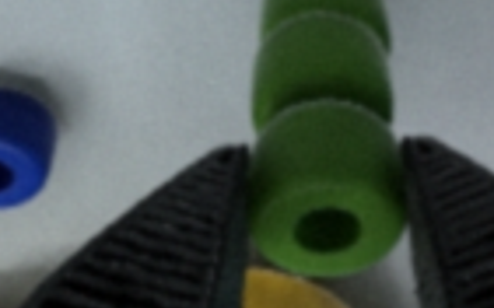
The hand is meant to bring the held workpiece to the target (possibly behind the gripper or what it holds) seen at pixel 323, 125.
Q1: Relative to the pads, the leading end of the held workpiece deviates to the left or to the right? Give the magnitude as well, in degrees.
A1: 0°
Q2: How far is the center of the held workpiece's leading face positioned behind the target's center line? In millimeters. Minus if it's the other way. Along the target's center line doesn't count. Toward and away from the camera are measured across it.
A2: 0
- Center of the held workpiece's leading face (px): (325, 148)
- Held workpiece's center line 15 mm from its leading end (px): (327, 212)
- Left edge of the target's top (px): (255, 130)
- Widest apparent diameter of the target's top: 137 px
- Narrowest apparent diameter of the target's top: 96 px
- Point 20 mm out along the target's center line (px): (328, 207)
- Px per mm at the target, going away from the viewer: 3.7
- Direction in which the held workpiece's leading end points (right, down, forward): [-0.07, -0.58, 0.81]
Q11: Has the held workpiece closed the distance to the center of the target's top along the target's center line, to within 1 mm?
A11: No
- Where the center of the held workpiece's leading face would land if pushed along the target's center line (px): (324, 124)
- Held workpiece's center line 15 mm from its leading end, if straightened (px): (329, 212)
